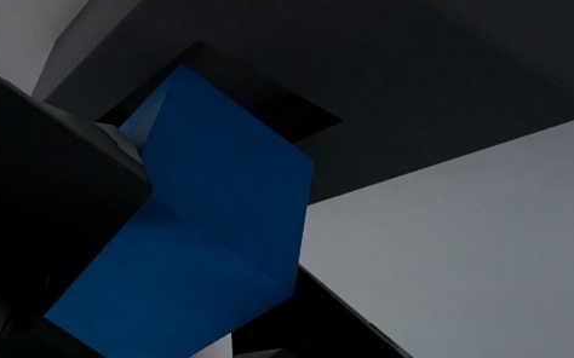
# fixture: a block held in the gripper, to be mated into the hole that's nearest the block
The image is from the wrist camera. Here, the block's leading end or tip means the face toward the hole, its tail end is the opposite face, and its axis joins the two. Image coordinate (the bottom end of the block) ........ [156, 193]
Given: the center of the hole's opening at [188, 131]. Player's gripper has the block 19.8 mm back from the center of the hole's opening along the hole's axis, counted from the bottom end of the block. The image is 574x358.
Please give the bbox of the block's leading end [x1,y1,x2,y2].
[30, 61, 314, 293]
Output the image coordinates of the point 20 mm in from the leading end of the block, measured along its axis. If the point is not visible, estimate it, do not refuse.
[134, 250]
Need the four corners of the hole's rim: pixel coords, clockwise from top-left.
[72, 139], [198, 39], [344, 120], [182, 193]
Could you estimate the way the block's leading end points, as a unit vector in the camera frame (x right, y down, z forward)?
[0.29, -0.56, 0.78]
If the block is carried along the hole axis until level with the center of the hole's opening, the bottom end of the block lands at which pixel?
[176, 130]
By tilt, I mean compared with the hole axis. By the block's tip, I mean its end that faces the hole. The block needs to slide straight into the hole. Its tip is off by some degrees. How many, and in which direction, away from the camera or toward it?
22 degrees, away from the camera.
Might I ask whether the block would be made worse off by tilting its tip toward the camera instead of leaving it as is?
No
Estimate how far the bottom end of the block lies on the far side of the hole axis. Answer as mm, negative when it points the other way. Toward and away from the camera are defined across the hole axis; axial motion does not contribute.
2.0
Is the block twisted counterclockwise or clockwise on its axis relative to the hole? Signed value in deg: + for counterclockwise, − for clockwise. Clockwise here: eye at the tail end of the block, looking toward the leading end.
0
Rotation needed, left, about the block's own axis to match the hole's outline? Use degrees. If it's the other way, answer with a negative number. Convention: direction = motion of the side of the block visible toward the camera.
0
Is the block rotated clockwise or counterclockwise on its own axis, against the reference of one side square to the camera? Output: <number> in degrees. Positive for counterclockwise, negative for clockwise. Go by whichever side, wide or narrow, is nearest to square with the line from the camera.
-19
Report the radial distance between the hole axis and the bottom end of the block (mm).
3.9 mm
